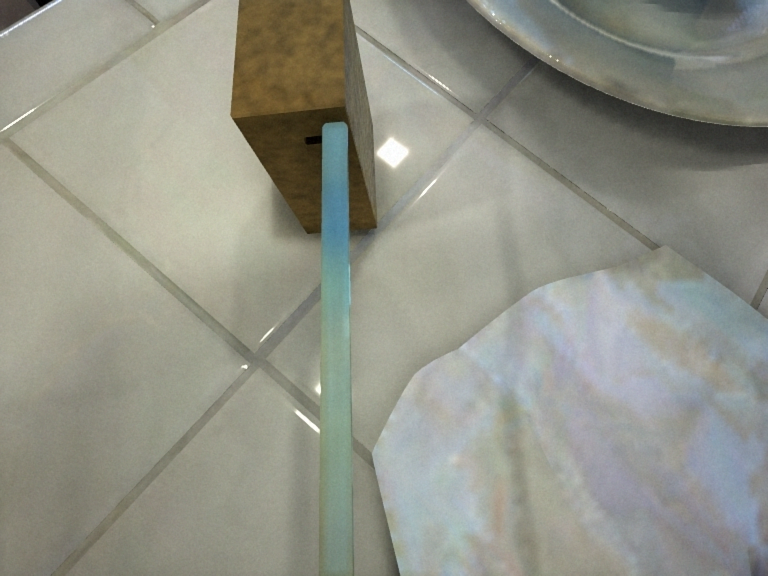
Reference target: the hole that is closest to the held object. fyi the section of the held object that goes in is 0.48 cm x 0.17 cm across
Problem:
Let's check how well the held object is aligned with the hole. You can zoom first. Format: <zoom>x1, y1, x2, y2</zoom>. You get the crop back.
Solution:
<zoom>270, 40, 510, 280</zoom>
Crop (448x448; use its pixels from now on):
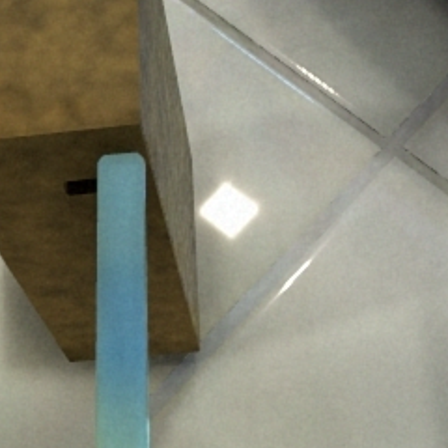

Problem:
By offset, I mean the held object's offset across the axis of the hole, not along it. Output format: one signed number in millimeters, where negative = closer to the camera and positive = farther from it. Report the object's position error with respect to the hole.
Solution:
-7.4

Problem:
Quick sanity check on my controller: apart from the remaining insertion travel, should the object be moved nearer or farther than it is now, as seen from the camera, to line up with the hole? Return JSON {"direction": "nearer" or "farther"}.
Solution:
{"direction": "farther"}

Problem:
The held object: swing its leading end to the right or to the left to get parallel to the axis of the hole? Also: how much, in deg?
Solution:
Left, 1°

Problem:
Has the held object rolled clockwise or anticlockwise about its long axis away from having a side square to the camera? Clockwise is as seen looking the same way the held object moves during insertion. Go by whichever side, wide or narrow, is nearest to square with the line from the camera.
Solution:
Anticlockwise

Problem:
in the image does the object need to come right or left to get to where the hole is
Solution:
left

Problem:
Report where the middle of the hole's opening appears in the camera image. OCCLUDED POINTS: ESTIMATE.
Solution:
x=89, y=186

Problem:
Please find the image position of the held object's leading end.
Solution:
x=121, y=157

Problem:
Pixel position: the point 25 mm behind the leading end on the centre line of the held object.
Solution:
x=121, y=383

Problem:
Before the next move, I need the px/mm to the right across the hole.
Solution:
9.2

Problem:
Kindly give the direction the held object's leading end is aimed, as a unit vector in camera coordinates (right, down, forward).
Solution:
[-0.04, -0.95, 0.31]

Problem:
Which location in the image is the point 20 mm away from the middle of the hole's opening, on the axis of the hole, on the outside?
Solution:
x=89, y=351

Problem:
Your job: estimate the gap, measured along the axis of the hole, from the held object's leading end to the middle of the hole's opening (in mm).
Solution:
1.9 mm

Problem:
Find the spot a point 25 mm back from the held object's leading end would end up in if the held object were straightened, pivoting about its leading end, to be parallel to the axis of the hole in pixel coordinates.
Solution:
x=124, y=385

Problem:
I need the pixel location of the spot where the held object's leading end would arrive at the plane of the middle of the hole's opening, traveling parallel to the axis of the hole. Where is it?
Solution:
x=121, y=142
